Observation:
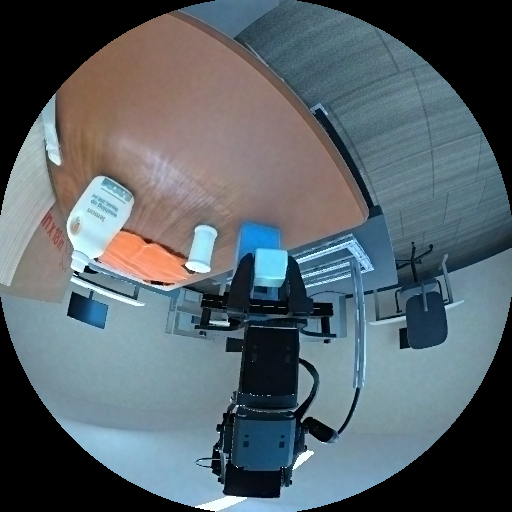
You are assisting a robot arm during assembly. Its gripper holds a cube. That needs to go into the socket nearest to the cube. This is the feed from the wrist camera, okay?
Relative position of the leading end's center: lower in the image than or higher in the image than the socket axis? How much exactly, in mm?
lower, 1 mm

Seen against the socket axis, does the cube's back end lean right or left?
left

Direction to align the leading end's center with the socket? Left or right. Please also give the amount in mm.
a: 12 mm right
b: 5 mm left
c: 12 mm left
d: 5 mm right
b

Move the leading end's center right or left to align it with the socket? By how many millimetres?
left, 5 mm
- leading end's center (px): [268, 273]
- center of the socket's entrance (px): [258, 277]
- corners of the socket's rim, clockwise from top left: [245, 261], [273, 266], [271, 294], [241, 289]
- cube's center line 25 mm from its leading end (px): [271, 262]
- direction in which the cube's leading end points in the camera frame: [-0.02, 0.41, 0.91]
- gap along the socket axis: 17 mm
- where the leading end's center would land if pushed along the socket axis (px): [263, 278]
